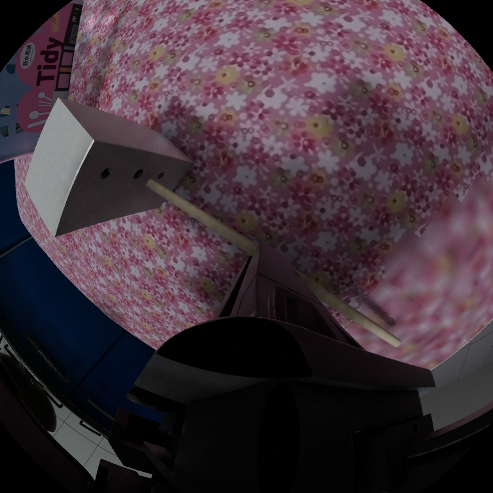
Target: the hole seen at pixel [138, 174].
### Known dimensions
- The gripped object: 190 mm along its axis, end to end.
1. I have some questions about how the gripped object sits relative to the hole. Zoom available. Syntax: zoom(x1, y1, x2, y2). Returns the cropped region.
zoom(130, 140, 230, 240)
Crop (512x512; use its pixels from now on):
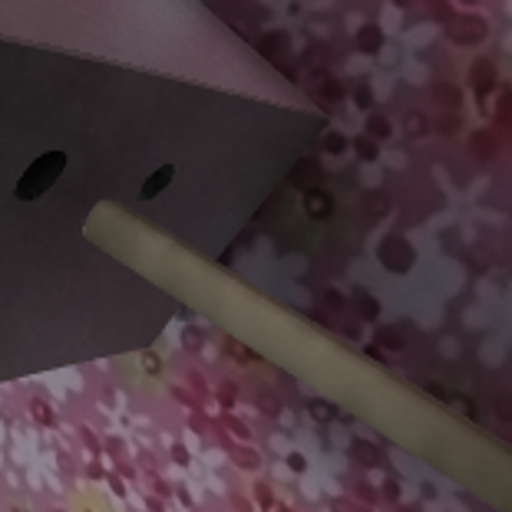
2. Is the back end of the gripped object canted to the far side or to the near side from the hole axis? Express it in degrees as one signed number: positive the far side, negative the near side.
1
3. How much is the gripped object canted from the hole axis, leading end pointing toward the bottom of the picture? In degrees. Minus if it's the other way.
11
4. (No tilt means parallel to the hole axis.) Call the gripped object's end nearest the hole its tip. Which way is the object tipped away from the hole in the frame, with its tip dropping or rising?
dropping
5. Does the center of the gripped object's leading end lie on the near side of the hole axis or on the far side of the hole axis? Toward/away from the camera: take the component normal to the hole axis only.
far side
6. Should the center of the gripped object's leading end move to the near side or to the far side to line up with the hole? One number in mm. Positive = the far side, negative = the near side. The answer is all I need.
-7.4
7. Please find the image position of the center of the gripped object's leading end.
(96, 216)
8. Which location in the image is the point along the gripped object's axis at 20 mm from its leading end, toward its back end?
(272, 328)
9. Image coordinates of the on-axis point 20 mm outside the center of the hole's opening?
(192, 329)
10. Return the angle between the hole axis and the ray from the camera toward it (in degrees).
61
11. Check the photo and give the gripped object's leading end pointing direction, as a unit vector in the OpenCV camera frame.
[-0.83, -0.54, -0.16]
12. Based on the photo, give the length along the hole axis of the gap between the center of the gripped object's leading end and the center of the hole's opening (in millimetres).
3.2
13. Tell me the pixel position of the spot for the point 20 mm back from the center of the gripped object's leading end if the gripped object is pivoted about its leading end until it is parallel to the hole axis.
(243, 362)
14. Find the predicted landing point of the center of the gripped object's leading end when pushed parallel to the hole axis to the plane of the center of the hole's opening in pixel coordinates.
(75, 194)
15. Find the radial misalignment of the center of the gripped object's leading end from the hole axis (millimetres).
7.5
